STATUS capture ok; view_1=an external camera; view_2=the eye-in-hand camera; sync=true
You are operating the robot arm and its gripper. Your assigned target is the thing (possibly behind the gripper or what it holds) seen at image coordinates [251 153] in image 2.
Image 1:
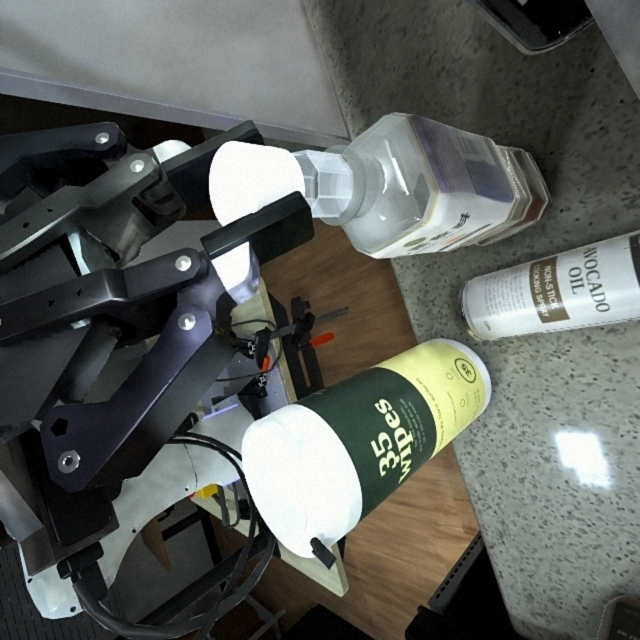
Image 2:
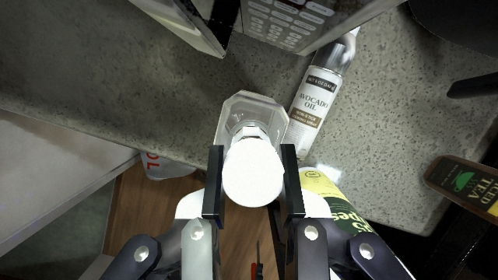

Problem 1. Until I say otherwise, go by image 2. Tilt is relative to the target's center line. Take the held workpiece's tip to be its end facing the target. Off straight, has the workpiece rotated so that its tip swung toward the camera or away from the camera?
Away from the camera

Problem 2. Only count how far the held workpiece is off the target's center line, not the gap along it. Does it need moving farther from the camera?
No.
